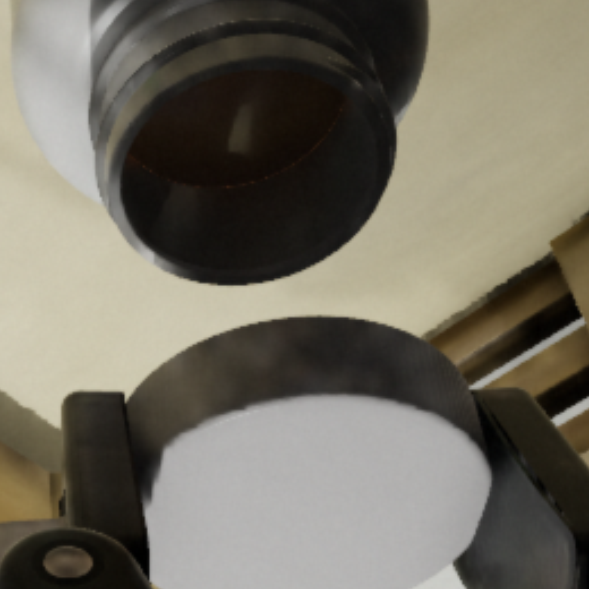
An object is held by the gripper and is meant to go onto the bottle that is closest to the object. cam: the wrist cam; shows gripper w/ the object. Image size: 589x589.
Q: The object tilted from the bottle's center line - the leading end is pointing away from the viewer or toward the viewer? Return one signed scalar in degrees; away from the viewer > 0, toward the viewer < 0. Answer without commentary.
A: -3

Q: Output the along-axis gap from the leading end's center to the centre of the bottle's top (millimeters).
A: 32.8 mm

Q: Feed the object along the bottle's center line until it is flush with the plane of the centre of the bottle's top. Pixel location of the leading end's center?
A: (248, 253)

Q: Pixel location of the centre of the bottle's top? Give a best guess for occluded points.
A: (249, 180)

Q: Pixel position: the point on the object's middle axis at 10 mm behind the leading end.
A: (303, 511)

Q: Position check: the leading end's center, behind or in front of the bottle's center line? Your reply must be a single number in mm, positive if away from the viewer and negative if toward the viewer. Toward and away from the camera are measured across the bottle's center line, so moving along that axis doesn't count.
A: +11.6

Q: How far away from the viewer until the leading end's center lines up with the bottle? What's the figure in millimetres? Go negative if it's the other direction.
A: -11.6

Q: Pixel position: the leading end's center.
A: (291, 440)

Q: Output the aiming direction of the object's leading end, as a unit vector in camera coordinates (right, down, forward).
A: [-0.02, -0.74, 0.67]

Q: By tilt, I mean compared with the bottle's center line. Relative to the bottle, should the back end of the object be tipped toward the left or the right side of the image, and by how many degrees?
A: Toward the right side, 3 degrees

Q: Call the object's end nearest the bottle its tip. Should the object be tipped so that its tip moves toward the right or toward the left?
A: Its tip should move toward the left.
